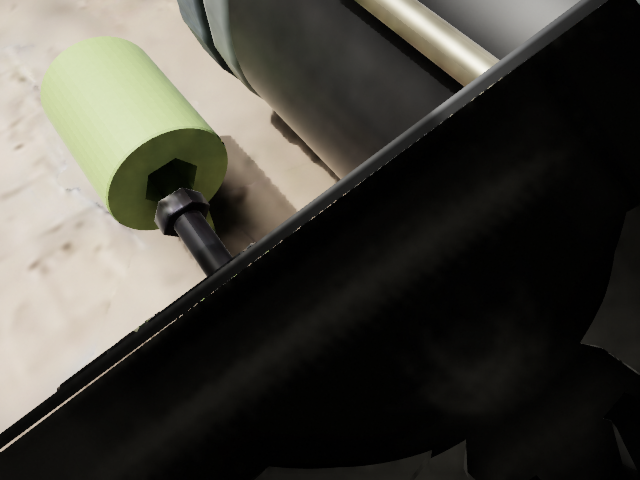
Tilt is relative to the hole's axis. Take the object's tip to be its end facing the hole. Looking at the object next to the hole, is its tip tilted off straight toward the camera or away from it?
Its tip is tilted off toward the camera.

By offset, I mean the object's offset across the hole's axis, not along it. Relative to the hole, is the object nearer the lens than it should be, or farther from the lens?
Farther

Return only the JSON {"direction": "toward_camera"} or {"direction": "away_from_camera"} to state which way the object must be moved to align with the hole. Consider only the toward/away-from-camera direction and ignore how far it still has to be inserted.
{"direction": "toward_camera"}

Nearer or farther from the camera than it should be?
farther

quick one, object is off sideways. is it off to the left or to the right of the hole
to the left

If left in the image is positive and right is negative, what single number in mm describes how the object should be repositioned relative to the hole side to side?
-2 mm
